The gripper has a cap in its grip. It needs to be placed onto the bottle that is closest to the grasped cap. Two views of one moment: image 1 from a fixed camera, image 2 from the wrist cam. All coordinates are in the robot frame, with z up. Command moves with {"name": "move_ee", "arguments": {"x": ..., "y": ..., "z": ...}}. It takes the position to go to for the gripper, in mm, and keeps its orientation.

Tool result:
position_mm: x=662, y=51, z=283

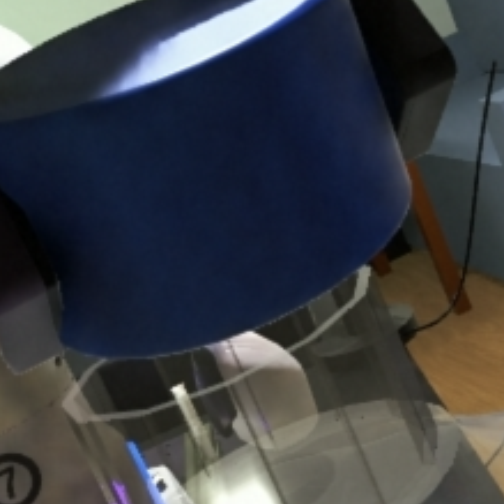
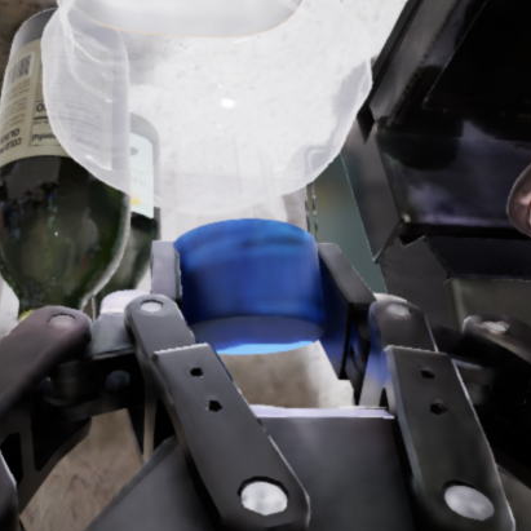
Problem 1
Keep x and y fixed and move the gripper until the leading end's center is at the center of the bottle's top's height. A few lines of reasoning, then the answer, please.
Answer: Now at x=662, y=51, z=283
Move by x=0, y=0, z=-7
x: 662 + 0 = 662
y: 51 + 0 = 51
z: 283 - 7 = 276
So: {"name": "move_ee", "arguments": {"x": 662, "y": 51, "z": 276}}

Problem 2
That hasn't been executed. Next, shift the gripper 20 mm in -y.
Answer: {"name": "move_ee", "arguments": {"x": 662, "y": 31, "z": 283}}
